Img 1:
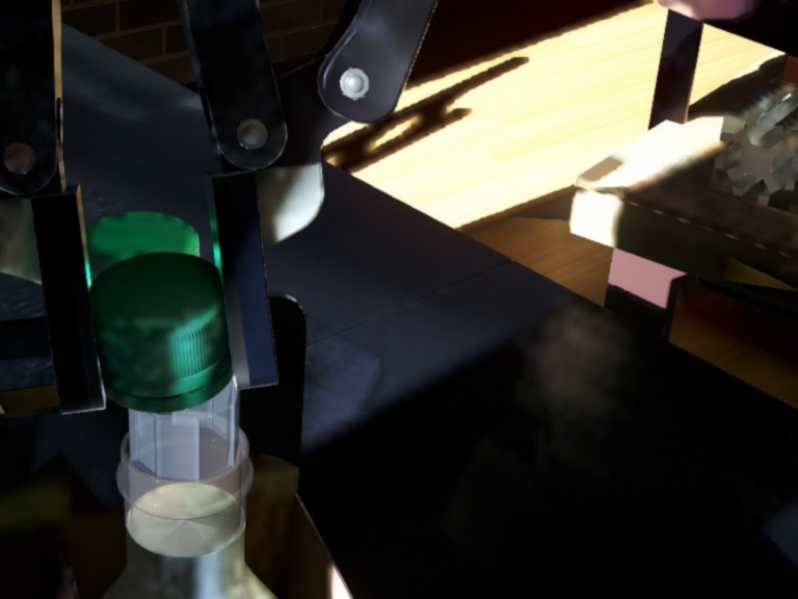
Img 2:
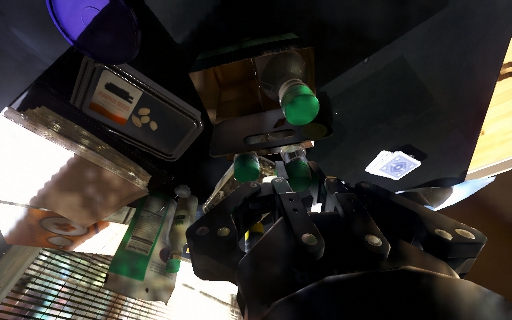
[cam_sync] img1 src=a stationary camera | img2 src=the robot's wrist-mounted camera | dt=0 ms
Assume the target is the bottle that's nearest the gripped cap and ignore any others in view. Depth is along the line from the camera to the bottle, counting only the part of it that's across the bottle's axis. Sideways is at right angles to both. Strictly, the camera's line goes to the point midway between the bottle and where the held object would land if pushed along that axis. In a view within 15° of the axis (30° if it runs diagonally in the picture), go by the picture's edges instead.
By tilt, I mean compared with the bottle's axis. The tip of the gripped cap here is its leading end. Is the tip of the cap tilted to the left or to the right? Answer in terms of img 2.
The tip is tilted to the right.

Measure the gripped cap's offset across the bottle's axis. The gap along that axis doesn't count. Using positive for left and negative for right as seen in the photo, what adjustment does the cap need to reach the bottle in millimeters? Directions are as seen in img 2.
-3.1 mm

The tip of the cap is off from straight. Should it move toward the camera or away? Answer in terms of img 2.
away

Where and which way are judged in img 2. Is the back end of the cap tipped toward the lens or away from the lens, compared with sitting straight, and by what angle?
Away from the lens, 4°
